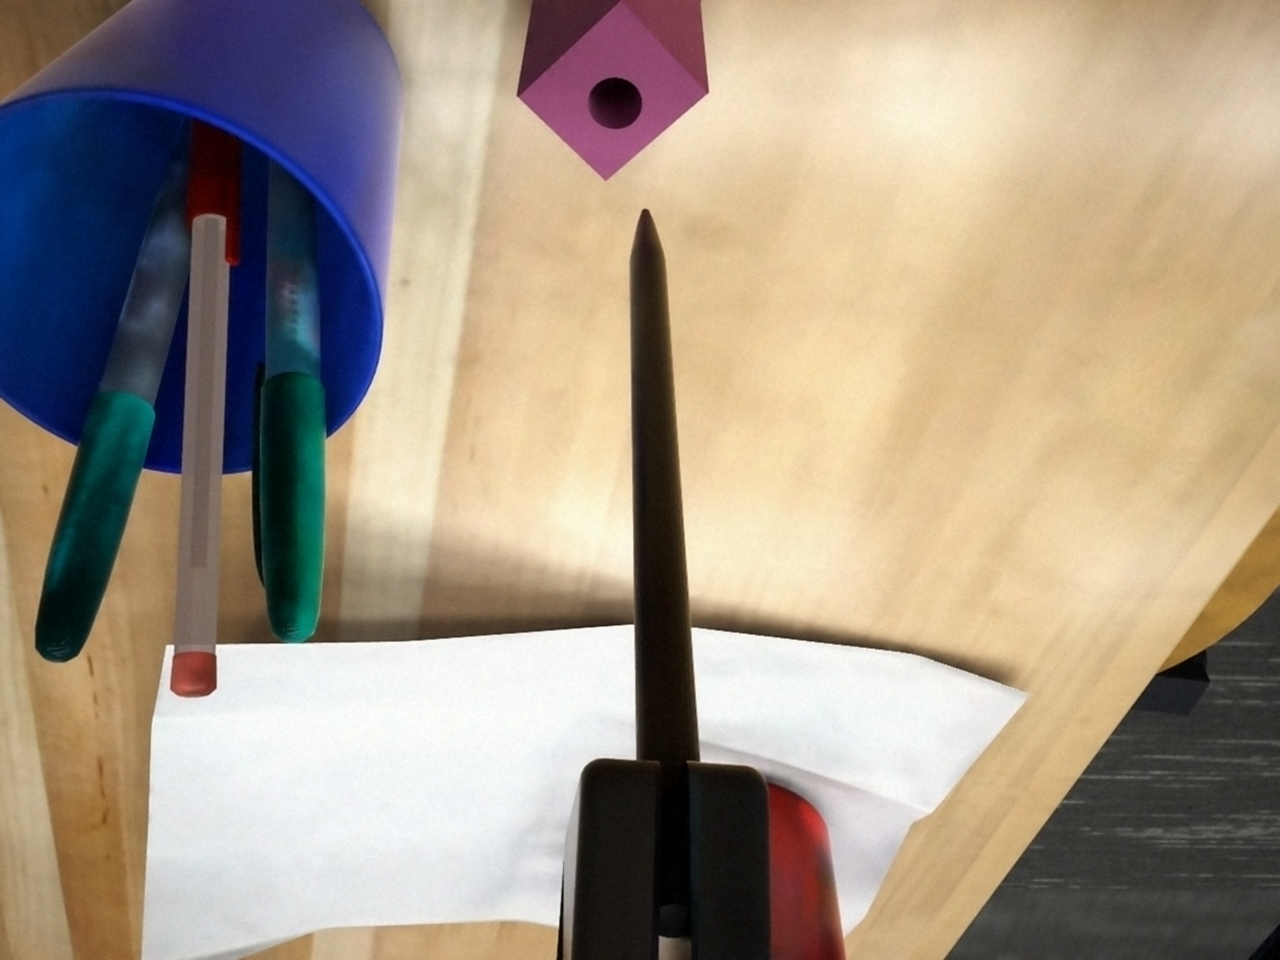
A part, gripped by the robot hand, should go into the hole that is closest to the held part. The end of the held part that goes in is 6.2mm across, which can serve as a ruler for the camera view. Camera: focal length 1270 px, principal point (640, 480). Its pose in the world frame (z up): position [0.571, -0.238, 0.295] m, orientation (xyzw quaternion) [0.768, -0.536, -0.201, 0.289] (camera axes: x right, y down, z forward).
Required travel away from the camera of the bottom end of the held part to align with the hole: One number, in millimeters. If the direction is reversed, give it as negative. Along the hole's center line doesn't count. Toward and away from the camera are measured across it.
-9.0
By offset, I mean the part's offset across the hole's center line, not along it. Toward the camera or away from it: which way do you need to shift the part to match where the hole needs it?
Toward
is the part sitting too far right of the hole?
yes
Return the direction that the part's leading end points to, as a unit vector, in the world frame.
[-0.11, -0.03, -0.99]
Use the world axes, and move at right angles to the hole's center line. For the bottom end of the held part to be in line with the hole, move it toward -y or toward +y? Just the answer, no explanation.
+y
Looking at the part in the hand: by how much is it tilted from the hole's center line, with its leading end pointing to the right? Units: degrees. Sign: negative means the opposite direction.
-0.6
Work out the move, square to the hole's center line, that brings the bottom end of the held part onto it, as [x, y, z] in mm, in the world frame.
[6.5, 8.5, 0.0]
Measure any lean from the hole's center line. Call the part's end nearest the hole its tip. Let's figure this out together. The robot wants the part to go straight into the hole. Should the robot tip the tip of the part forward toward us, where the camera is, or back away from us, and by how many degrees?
Forward toward us, 6.6 degrees.
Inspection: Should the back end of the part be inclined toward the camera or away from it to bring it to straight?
The back end should be inclined 6.6° away from the camera.
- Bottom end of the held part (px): (645, 212)
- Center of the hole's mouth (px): (615, 103)
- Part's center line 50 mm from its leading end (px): (651, 345)
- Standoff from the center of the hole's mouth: 25.5 mm
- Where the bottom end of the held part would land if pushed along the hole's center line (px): (645, 147)
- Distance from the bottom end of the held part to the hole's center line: 10.8 mm
